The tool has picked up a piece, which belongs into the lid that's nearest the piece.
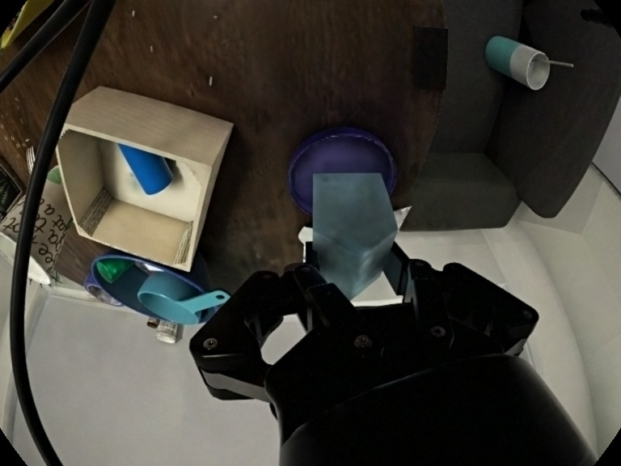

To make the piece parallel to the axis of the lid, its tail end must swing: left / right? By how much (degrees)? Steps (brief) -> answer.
Leading end at (344, 198)
50 mm back along its center line: (353, 251)
If it were straight, that would be at (353, 251)
The difference has a component of 0.1 px left
At about 1.57 px/mm, that's 0.1 / 1.57 = 0.1 mm
Its tail end leans asin(0.1 / 50) = 0° that way
So: 0°
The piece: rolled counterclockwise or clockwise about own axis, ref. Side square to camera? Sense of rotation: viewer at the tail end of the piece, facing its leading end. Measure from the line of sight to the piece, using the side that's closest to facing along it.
Clockwise
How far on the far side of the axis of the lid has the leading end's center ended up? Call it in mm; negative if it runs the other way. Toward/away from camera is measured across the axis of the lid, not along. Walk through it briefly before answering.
Leading end at (344, 198), lid at (343, 183)
Gap along the axis ≈ 24.4 mm
Pushed straight in, it lands at (340, 179)
Its miss has a component of 4.4 px to the near side
Scale that way ≈ 0.92 px/mm
Offset = 4.4 / 0.92 = 4.8 mm
So: -4.8
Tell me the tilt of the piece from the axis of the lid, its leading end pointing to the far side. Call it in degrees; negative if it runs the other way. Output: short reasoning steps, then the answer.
Leading end at (344, 198)
50 mm back along its center line: (353, 251)
If it were straight, that would be at (353, 251)
The difference has a component of 0.1 px to the far side
At about 0.91 px/mm, that's 0.1 / 0.91 = 0.1 mm
Its tail end leans asin(0.1 / 50) = 0° that way
So: 0
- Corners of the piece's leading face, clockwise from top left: (312, 172), (380, 172), (369, 220), (312, 222)
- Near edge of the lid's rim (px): (333, 137)
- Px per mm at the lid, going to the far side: 0.9
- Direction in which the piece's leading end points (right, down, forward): [-0.03, -0.76, 0.65]
